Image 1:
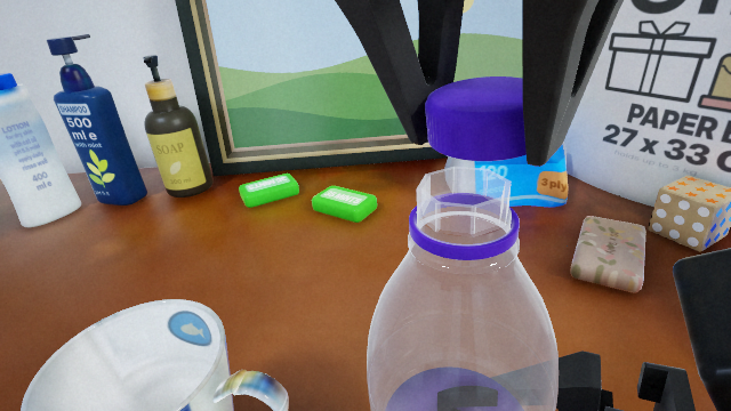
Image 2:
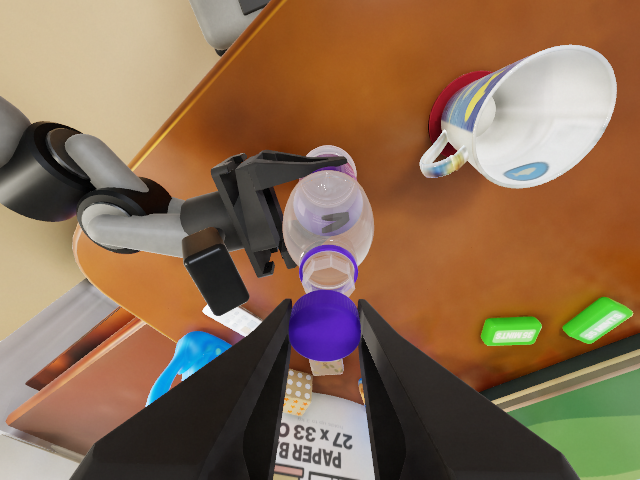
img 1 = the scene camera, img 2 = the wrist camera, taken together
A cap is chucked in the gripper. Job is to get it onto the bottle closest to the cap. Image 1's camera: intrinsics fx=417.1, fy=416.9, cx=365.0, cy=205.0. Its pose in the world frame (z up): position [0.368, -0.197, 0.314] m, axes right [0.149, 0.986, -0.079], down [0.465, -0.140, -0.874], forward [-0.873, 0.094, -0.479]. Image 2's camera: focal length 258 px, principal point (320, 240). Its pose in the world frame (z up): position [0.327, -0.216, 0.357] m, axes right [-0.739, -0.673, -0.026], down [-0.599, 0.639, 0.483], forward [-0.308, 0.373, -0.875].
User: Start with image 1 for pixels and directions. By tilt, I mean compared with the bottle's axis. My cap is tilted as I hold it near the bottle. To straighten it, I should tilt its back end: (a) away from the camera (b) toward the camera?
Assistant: a

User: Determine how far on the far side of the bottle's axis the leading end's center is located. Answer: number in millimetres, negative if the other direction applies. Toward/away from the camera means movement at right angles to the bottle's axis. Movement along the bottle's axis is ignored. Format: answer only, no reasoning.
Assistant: 6.5

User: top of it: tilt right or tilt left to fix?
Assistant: right
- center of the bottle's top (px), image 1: (463, 184)
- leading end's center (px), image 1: (485, 136)
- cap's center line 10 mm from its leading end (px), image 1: (486, 98)
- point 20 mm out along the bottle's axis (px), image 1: (466, 109)
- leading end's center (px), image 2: (324, 317)
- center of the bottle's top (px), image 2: (328, 286)
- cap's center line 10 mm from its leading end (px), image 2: (324, 334)
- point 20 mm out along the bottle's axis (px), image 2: (328, 319)
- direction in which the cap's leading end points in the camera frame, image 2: [0.02, -0.42, 0.91]
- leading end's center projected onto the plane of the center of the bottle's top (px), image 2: (324, 299)
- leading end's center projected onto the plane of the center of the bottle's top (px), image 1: (483, 174)

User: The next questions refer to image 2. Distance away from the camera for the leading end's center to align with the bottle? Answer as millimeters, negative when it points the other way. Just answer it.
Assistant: -8.0

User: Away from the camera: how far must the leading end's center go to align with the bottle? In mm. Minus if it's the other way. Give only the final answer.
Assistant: -8.0
